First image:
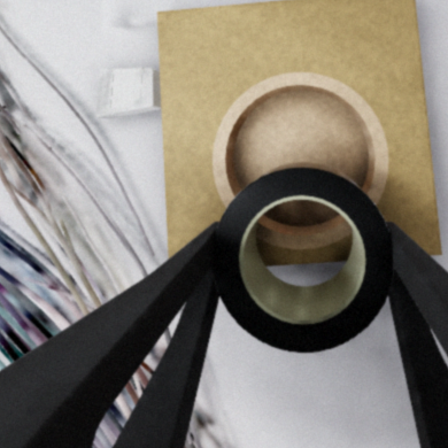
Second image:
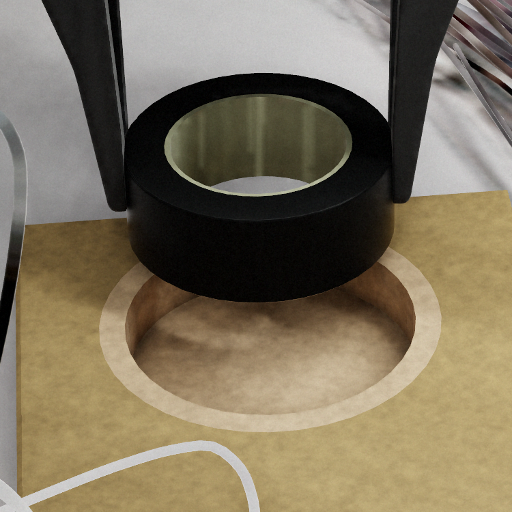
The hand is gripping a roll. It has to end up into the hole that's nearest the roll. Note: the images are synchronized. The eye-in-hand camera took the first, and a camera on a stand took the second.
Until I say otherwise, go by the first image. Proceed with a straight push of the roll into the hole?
No. Move the roll 0.2 cm left and 2.9 cm up in the image. Then push it straight in.
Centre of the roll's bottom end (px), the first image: (303, 236)
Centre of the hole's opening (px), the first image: (299, 159)
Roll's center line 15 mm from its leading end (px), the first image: (302, 252)
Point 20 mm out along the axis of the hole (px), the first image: (297, 162)
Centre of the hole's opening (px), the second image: (270, 321)
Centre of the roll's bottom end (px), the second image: (261, 225)
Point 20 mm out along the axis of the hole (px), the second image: (266, 243)
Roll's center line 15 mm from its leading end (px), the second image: (259, 167)
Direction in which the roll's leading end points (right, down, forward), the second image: [0.01, 0.80, 0.60]
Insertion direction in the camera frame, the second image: [0.02, 0.79, 0.62]
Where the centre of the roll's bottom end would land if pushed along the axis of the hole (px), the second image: (261, 237)
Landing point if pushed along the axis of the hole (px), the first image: (304, 234)
